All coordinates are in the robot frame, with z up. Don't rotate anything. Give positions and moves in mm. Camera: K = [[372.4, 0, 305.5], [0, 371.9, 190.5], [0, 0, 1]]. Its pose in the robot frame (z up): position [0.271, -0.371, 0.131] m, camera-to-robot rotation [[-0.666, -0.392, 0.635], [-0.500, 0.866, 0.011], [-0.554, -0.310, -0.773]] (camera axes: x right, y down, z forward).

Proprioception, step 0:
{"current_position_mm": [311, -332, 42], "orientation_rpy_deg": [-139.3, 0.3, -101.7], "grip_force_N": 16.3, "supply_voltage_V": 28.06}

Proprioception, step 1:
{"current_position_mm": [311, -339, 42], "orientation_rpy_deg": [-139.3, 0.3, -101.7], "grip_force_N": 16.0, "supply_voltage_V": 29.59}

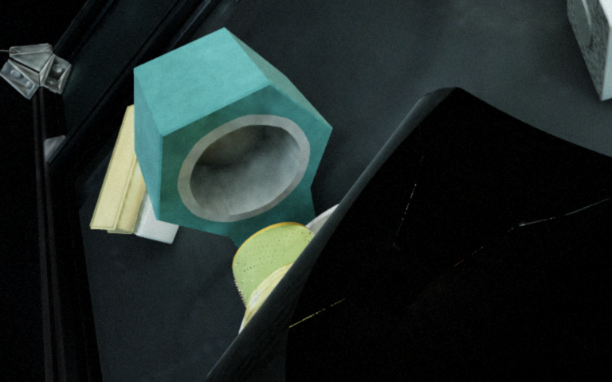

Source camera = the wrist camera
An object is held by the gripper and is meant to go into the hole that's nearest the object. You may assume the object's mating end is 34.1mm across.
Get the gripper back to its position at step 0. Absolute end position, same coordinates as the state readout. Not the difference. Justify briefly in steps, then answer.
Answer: Now at [311, -339, 42]
Move by [0, 7, 0]
x: 311 + 0 = 311
y: -339 + 7 = -332
z: 42 + 0 = 42
So: [311, -332, 42]
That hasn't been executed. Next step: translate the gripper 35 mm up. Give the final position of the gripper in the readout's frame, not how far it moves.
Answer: [311, -339, 77]
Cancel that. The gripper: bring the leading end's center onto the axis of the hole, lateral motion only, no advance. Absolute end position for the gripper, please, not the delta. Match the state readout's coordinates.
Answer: [308, -348, 50]
